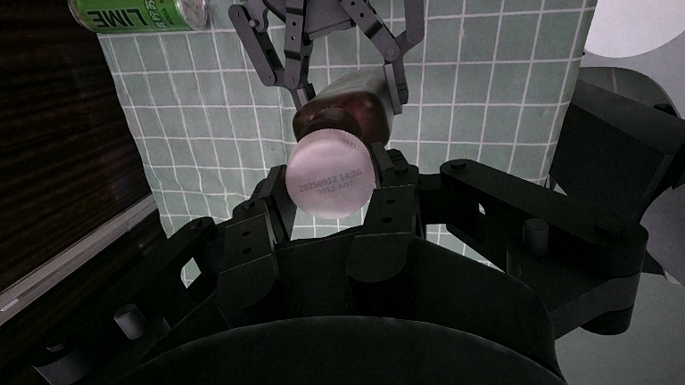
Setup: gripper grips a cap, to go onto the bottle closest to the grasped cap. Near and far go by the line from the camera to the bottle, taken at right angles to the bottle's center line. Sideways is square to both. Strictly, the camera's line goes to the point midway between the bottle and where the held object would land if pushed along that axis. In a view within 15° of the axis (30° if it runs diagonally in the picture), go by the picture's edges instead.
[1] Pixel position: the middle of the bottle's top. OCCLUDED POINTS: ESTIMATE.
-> [326, 149]

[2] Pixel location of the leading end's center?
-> [330, 169]

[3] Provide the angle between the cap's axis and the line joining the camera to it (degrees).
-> 25

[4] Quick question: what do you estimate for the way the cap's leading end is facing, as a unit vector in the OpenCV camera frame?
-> [-0.05, -0.49, 0.87]

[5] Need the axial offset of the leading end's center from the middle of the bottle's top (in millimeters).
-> 22.4

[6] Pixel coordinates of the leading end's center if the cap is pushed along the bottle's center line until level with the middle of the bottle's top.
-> [339, 152]

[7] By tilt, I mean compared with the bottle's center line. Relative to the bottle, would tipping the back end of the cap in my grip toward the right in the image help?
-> No

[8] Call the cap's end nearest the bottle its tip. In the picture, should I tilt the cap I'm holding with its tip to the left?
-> No
